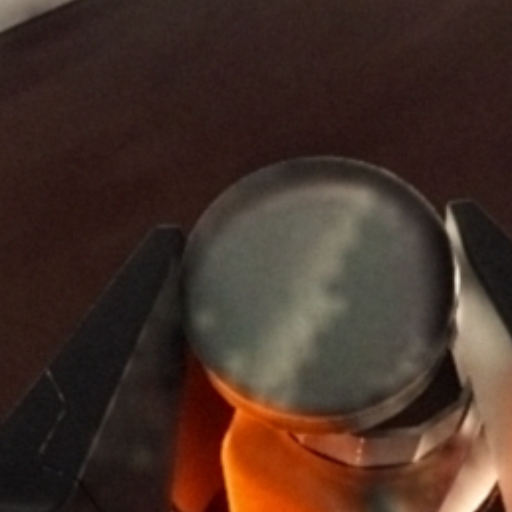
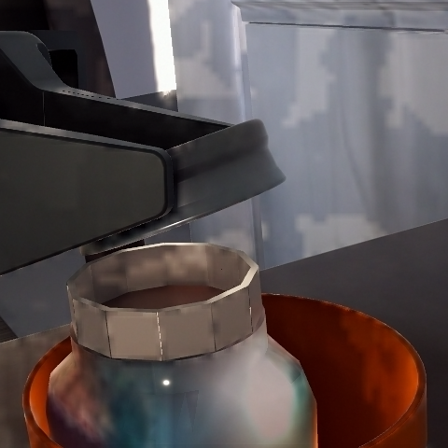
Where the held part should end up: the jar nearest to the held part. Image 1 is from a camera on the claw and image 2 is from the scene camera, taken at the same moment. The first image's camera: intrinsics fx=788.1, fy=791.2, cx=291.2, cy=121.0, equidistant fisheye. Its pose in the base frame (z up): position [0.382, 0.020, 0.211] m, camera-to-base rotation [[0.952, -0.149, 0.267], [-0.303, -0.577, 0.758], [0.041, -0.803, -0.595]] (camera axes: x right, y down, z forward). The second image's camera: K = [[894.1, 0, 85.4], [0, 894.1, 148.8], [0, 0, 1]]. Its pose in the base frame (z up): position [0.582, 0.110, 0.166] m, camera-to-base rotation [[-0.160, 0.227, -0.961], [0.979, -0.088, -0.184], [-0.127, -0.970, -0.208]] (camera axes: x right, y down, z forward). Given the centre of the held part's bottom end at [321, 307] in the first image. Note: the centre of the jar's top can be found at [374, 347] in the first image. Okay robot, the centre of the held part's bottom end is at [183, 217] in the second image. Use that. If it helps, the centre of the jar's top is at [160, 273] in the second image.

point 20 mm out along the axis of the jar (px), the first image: [390, 265]
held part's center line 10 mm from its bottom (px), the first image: [318, 283]
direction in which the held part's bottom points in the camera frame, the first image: [0.08, 0.57, 0.82]
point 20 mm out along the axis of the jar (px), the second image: [148, 171]
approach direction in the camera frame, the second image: [0.13, 0.97, 0.21]
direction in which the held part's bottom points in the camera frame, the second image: [0.35, 0.93, -0.05]
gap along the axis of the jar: 8 mm
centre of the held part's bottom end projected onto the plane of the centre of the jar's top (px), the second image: [187, 256]
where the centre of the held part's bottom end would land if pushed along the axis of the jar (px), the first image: [318, 338]
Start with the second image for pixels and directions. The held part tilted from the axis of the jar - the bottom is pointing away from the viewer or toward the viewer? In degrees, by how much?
toward, 14 degrees
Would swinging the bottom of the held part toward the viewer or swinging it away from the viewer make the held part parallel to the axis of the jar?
away
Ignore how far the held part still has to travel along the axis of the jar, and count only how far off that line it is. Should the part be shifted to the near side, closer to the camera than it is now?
Yes
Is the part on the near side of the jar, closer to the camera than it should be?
No
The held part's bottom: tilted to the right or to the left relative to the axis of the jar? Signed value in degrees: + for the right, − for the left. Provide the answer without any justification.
14
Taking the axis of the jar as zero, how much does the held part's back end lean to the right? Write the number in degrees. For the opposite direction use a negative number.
-14
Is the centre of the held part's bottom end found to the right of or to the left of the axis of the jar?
right
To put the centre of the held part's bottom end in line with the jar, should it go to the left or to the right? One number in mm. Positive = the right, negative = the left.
-5
